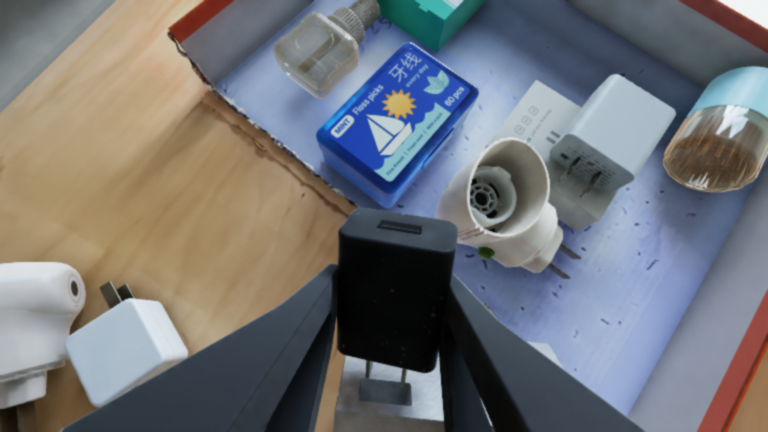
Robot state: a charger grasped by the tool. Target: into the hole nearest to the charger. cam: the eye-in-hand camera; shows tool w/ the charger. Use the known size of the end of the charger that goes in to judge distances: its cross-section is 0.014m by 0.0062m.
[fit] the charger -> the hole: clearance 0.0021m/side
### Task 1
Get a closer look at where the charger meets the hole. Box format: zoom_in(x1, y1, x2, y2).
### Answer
zoom_in(290, 242, 480, 432)
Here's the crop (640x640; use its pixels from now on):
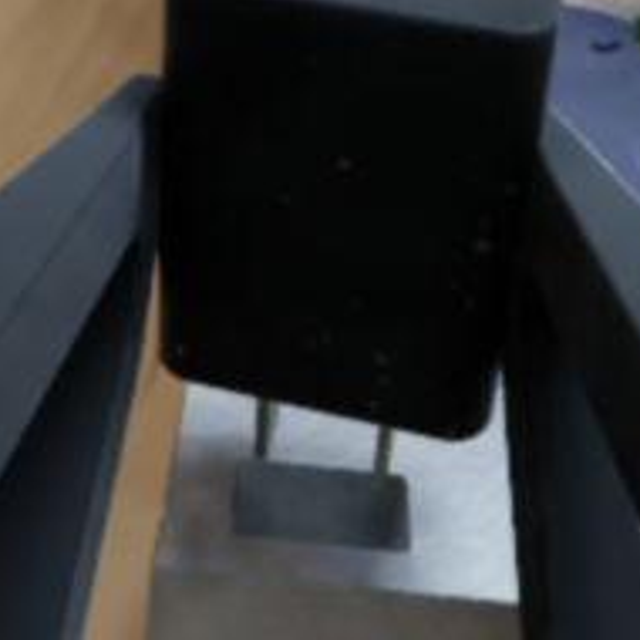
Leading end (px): (324,452)
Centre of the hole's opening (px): (321,503)
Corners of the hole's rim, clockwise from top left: (237,457), (406,475), (411,553), (228,534)
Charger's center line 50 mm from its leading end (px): (362,45)
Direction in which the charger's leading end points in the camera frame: [-0.07, 0.90, 0.42]
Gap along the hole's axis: 2.2 mm
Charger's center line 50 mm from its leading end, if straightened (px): (379,15)
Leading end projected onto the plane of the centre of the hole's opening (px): (321,469)

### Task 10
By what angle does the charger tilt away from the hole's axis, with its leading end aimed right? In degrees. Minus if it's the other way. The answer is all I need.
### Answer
1

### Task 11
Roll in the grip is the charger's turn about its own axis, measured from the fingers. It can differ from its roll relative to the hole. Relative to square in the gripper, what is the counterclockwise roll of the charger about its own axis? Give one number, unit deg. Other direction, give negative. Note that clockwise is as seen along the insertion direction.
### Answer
-10

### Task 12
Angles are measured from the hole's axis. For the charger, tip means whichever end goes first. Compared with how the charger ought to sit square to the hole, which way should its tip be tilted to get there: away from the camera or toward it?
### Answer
Toward it

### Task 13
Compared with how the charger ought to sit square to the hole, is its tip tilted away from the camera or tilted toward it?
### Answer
Away from the camera

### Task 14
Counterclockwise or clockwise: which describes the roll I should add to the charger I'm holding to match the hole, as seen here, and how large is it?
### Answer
Counterclockwise, 11°.

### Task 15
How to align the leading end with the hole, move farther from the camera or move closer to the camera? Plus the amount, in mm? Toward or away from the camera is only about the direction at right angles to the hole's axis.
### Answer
Closer, 4.8 mm

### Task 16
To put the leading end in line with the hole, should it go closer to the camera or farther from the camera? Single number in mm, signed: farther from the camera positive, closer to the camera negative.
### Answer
-4.8

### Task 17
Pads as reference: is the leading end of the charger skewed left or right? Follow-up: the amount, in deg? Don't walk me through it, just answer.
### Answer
0°
